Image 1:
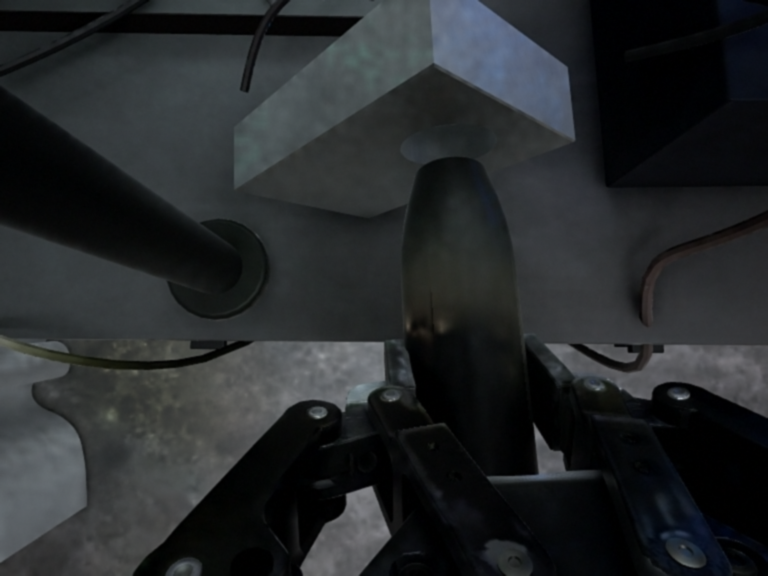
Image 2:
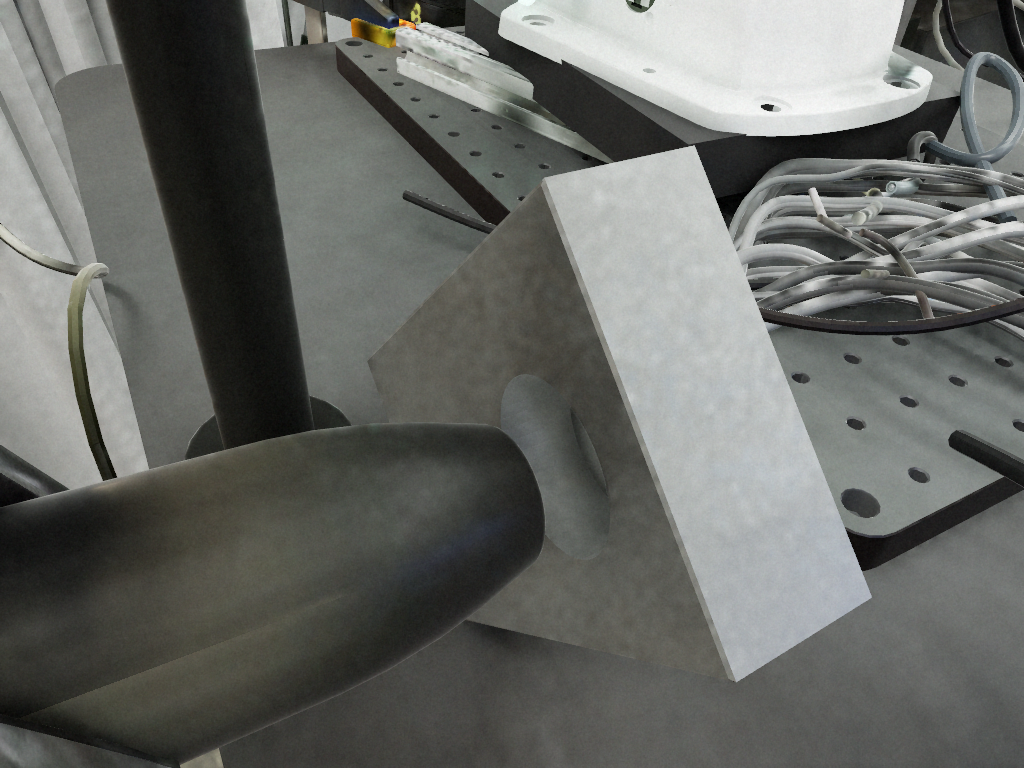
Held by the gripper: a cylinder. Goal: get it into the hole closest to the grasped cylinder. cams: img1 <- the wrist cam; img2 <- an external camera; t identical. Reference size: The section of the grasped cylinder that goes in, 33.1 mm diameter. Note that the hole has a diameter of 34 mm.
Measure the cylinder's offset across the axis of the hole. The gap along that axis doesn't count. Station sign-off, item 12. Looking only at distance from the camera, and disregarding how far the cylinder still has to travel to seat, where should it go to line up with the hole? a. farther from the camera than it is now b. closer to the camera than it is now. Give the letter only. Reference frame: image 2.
b
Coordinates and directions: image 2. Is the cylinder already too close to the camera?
No
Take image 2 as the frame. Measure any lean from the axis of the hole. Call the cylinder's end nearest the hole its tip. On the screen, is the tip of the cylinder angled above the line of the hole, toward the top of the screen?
No
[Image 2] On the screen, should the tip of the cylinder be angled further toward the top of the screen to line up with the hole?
Yes
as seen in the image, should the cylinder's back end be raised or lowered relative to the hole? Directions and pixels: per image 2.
it should be lowered.
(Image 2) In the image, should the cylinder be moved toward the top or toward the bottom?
Top
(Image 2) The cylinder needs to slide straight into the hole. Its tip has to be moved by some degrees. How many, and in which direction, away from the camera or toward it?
4 degrees, toward the camera.
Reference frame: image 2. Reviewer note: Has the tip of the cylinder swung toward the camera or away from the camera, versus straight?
The tip has swung 4° away from the camera.
